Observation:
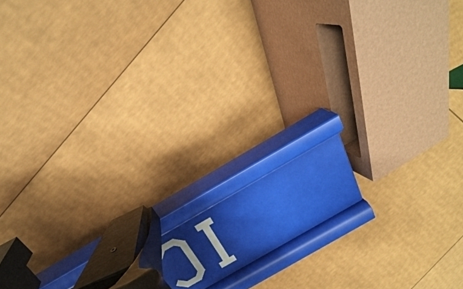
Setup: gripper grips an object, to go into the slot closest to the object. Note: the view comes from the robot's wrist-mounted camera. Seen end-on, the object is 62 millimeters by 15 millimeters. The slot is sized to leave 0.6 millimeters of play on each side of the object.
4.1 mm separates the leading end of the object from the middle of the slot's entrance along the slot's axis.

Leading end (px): (350, 164)
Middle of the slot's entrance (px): (339, 95)
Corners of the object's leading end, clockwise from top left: (321, 106), (338, 114), (376, 218), (359, 205)
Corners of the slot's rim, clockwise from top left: (314, 23), (341, 25), (361, 158), (338, 147)
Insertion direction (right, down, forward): [0.86, -0.49, 0.14]
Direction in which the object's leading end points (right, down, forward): [0.86, -0.50, -0.05]
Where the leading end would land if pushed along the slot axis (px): (357, 160)
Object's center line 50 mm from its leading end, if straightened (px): (263, 217)
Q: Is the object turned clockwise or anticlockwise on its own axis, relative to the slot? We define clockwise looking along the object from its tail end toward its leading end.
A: Anticlockwise
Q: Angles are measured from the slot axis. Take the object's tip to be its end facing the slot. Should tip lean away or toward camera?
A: away
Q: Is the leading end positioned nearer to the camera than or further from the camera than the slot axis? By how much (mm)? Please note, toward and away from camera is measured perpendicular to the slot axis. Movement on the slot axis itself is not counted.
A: Further, 17 mm
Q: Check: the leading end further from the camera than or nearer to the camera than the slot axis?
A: Further
